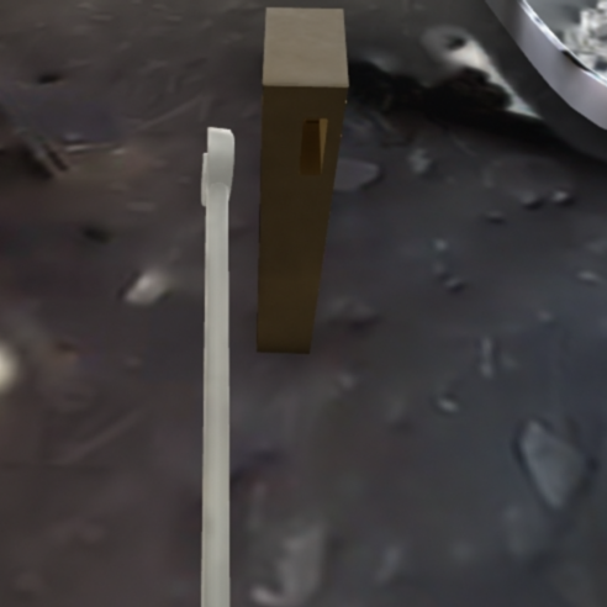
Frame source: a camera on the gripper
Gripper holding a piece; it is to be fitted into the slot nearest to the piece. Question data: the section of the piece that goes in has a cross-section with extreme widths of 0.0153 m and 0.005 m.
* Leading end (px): (217, 141)
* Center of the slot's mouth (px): (312, 148)
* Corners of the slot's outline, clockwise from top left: (303, 118), (328, 118), (321, 175), (298, 174)
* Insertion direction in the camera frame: [0.05, -0.85, 0.53]
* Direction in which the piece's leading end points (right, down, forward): [-0.01, -0.93, 0.37]
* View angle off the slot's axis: 37 degrees
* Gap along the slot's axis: 14 mm
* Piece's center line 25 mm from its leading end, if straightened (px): (208, 223)
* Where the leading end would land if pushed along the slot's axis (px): (221, 101)
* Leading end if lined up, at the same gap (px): (313, 187)
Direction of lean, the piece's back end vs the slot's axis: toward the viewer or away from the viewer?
Away
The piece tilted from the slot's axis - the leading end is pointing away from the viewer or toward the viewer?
Toward
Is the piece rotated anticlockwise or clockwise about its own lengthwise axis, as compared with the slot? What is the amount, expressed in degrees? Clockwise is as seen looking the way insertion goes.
11 degrees clockwise
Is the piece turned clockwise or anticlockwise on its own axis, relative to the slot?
Clockwise
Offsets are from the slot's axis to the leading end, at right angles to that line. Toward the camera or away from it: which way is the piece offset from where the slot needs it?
Toward
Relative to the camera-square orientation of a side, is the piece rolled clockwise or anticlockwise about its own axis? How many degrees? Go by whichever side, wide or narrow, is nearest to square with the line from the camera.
8 degrees clockwise
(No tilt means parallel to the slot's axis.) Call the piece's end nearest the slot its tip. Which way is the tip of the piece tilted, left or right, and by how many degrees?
Left, 3 degrees
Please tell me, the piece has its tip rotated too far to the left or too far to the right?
Too far to the left.
